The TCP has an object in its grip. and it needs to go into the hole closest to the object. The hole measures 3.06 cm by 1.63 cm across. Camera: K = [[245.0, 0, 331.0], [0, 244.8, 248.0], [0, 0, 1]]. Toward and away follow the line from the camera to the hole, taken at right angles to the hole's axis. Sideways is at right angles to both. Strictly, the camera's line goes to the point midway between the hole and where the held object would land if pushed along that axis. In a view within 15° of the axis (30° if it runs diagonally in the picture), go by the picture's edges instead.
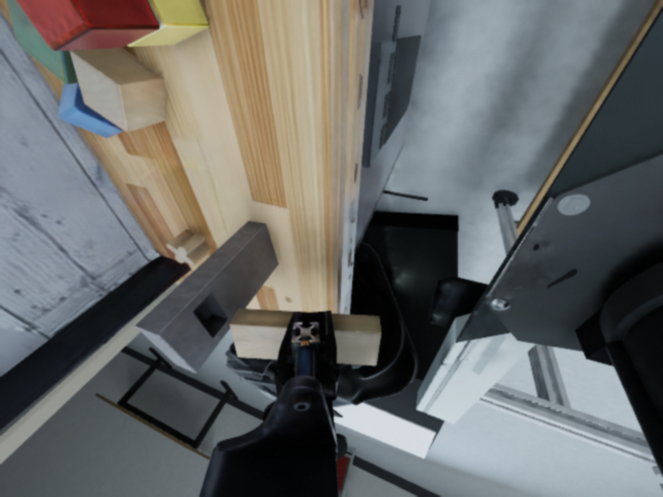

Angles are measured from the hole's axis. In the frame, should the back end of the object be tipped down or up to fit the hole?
down
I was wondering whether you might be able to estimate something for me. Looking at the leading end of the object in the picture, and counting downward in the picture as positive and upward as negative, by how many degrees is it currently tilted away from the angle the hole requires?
+13°
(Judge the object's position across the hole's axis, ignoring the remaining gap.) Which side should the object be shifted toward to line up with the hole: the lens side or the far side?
the lens side
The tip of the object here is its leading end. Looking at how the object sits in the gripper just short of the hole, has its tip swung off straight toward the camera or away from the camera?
Its tip has swung 11° toward the camera.
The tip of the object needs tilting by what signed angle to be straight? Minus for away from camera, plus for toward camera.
-11°
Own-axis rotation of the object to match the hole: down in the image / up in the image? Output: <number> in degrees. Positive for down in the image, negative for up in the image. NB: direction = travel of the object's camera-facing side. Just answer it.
+13
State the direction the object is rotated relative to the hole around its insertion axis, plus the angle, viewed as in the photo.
clockwise, 13°
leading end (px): (237, 332)
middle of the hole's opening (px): (212, 315)
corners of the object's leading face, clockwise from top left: (238, 307), (245, 339), (236, 357), (228, 324)
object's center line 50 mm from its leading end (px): (314, 338)
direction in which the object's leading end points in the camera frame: [-1.00, -0.05, 0.07]
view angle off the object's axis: 67°
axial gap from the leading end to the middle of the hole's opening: 21.3 mm
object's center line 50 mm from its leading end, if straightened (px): (307, 356)
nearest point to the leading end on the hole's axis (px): (238, 324)
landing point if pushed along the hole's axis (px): (212, 324)
